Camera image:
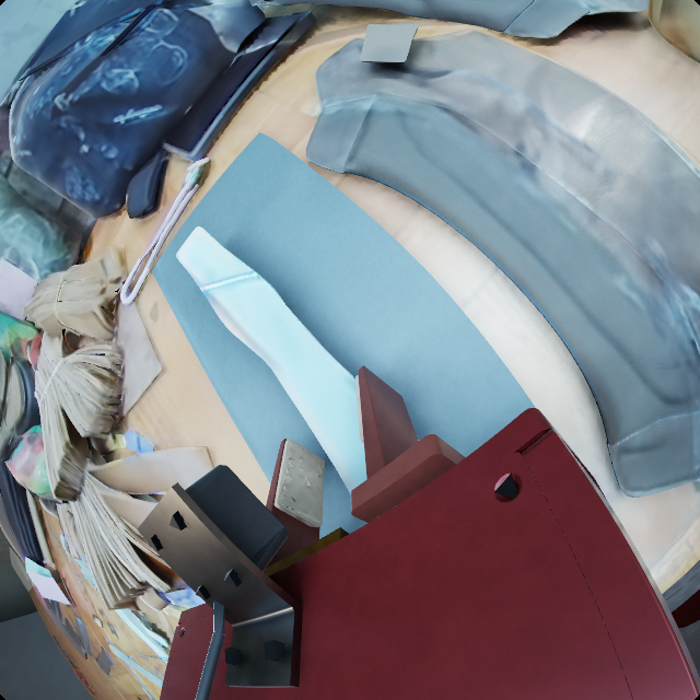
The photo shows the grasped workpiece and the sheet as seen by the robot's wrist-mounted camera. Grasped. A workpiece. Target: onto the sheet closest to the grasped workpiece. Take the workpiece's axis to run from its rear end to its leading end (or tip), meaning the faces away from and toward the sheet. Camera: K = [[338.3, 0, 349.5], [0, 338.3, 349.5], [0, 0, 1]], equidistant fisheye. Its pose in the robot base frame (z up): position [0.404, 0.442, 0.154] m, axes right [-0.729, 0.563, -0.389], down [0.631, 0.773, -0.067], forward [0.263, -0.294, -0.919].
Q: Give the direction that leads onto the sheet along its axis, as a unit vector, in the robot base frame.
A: [0.00, 0.00, -1.00]
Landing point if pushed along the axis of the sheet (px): (336, 393)
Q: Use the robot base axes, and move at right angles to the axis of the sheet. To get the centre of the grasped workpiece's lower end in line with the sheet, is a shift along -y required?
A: No
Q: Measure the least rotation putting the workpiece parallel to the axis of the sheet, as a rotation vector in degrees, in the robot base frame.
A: [6, -5, 0]
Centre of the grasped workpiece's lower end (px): (322, 395)
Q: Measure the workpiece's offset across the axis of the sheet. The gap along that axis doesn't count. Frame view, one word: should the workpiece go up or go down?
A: down
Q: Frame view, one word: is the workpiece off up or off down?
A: up
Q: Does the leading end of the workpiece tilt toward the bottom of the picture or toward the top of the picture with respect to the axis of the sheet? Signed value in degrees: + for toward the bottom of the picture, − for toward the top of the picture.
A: -8
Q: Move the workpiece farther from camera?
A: No
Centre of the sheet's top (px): (351, 424)
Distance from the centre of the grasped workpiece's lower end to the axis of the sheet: 16.9 mm
